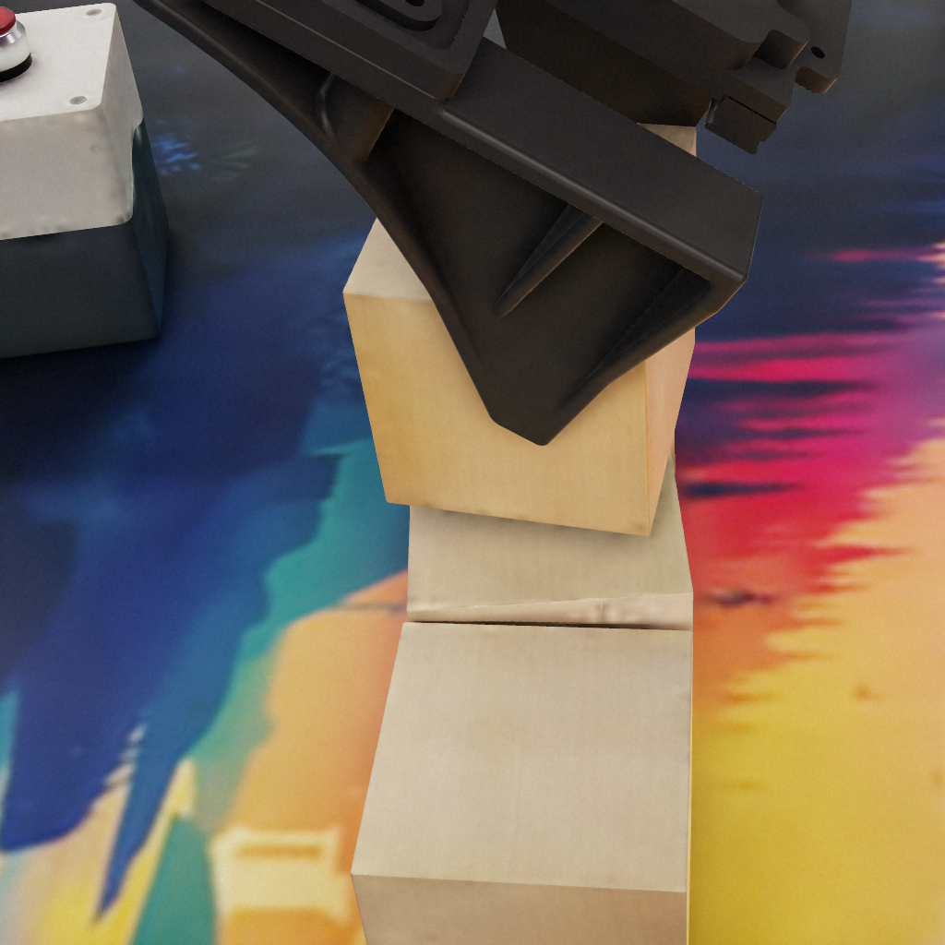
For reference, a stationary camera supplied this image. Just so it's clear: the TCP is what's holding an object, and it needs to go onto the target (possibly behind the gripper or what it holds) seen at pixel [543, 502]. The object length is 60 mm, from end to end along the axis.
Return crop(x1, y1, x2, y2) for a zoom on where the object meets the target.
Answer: crop(310, 230, 800, 720)
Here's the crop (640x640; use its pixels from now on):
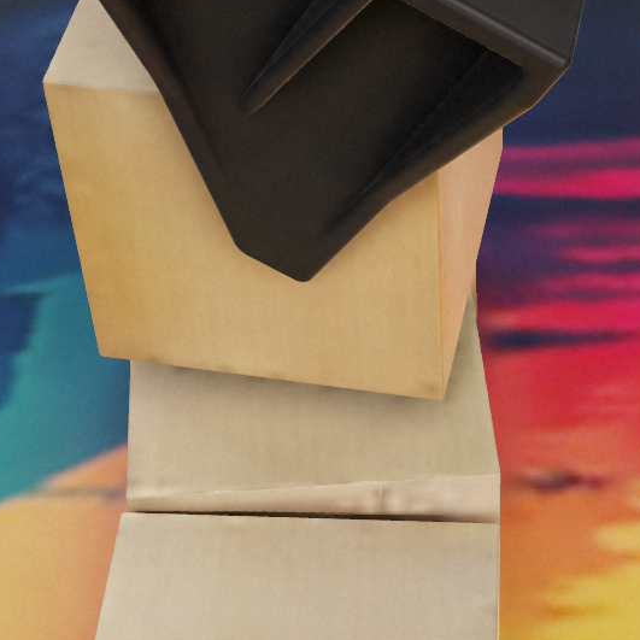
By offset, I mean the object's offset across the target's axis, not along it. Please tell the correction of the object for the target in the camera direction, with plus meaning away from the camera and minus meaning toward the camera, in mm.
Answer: -18.5 mm
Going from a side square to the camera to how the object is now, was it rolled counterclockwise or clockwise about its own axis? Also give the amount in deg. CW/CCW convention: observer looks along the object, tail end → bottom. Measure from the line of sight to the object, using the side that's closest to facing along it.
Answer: clockwise, 16°
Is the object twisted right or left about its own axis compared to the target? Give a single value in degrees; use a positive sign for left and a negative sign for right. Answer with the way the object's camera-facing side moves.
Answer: +16
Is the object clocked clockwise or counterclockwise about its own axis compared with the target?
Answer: clockwise
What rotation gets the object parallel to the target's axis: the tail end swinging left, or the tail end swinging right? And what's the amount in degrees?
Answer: right, 1°
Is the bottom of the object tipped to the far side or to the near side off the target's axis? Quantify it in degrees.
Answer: far side, 7°
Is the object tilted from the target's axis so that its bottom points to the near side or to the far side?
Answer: far side
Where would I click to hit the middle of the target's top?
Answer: (304, 355)
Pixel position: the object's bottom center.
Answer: (307, 249)
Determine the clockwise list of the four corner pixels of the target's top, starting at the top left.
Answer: (132, 253), (463, 229), (502, 474), (123, 499)
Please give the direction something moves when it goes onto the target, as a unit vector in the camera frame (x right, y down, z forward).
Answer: [0.09, 0.75, 0.65]
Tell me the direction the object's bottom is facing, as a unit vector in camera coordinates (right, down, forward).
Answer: [0.10, 0.67, 0.73]
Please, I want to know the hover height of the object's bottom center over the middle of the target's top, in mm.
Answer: 7.3 mm
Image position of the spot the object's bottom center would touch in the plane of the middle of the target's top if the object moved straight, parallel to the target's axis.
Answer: (310, 282)
